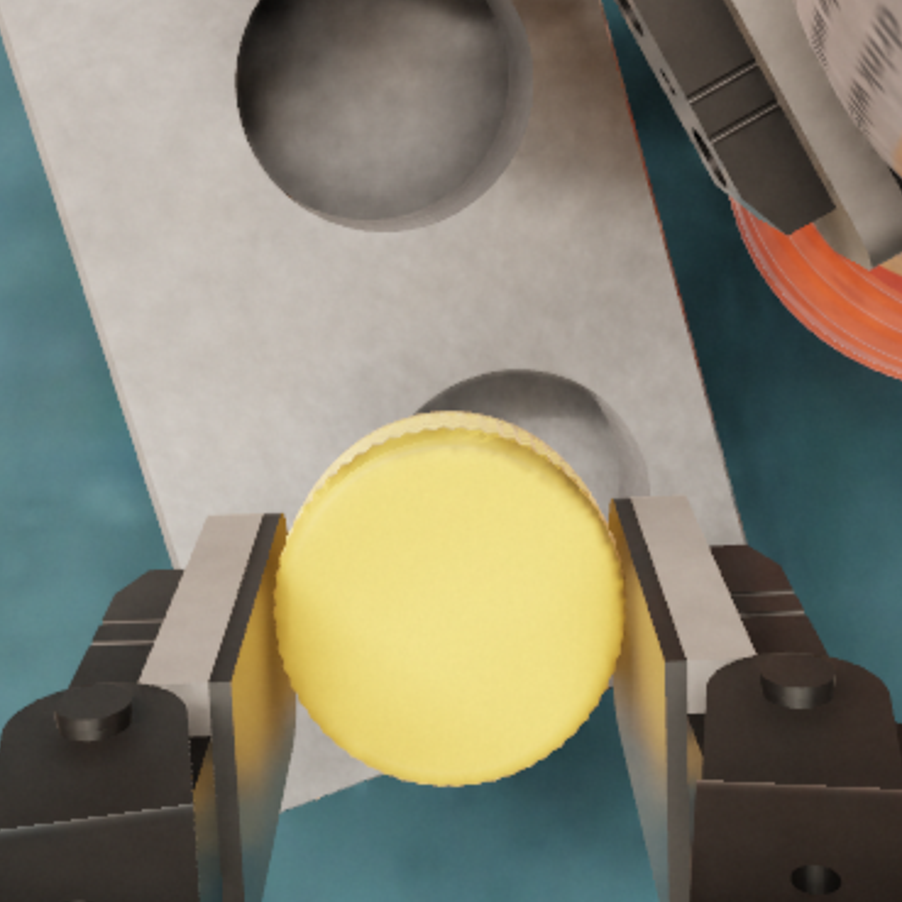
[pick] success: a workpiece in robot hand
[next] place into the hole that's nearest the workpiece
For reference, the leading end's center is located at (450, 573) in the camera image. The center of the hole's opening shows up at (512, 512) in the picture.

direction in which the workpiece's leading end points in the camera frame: [-0.02, 0.09, 1.00]
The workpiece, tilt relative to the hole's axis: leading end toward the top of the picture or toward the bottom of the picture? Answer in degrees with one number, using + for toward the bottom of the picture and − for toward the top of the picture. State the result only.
10
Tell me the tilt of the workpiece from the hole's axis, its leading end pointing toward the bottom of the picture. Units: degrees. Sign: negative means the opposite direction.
10
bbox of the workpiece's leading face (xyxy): [289, 411, 609, 737]
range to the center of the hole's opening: 19.8 cm
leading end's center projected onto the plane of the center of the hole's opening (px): (396, 487)
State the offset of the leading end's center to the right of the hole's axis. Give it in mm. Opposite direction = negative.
-13.5
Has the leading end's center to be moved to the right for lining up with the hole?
yes
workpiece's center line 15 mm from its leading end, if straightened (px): (484, 627)
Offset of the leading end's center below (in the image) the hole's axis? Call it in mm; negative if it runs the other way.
-3.7
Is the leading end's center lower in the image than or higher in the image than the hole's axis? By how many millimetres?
3.7 mm higher
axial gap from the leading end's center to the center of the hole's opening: 30.6 mm
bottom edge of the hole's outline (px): (511, 653)
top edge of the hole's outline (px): (512, 369)
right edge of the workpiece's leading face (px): (610, 566)
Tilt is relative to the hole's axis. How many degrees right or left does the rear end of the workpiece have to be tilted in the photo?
11° right.
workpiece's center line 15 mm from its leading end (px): (450, 598)
